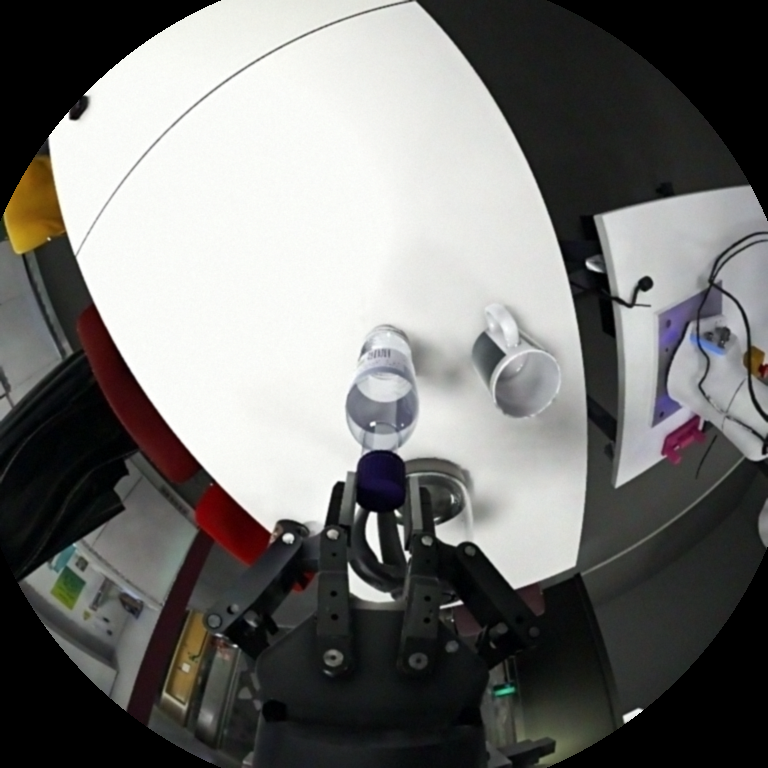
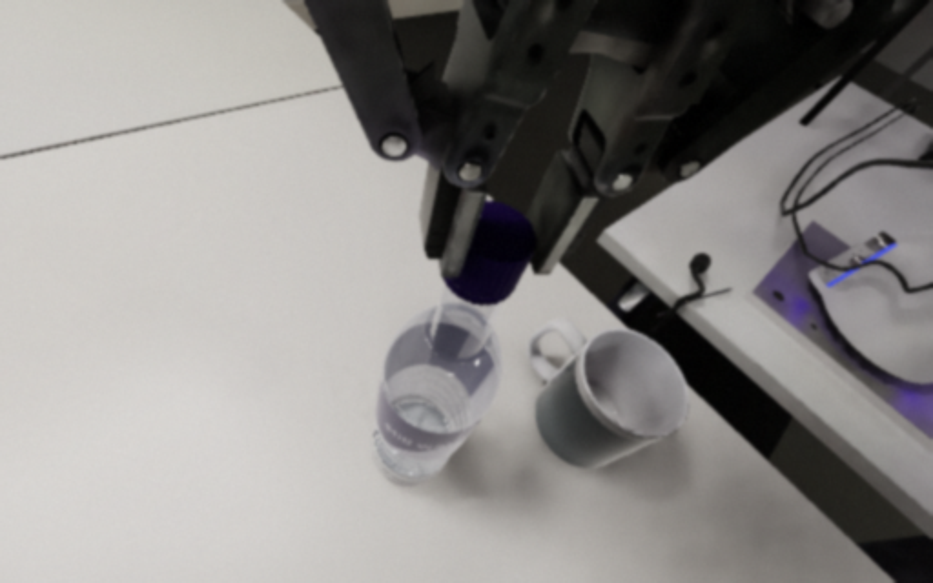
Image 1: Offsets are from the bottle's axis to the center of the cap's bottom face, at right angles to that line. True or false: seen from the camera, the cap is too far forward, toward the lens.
True

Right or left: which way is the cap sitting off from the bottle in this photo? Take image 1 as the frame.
right

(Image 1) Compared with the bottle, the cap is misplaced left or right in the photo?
Right

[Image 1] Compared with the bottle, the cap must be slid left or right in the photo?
Left
